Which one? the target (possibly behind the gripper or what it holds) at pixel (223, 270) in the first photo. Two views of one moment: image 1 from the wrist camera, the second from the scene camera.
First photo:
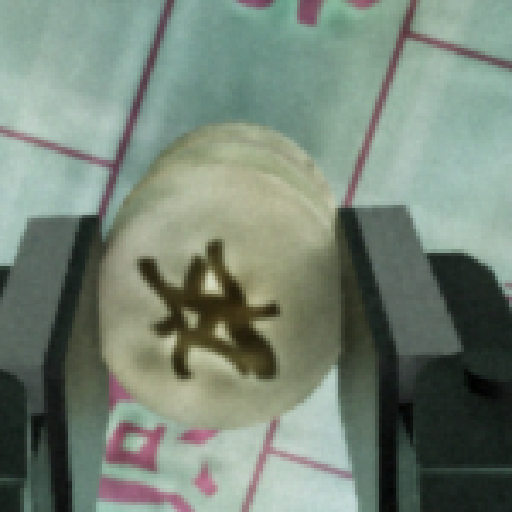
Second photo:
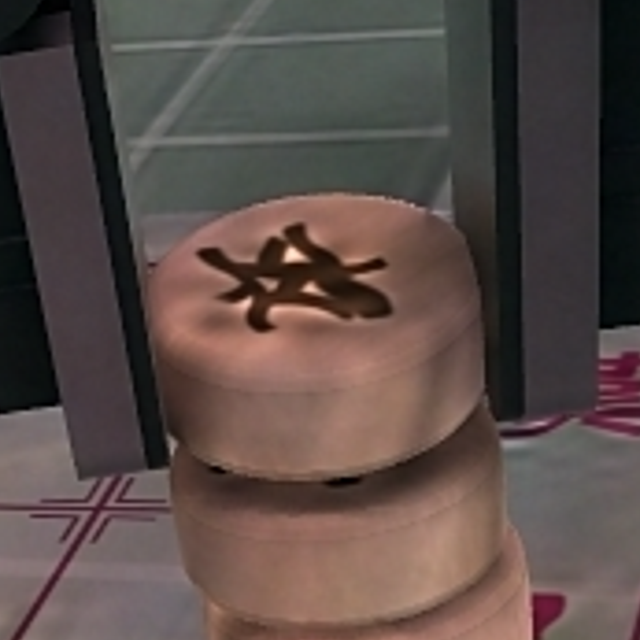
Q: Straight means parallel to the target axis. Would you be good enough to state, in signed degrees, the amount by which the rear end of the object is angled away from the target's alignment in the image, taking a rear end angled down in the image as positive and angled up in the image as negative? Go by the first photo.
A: +8°
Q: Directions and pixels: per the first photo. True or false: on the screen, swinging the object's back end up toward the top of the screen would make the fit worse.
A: False
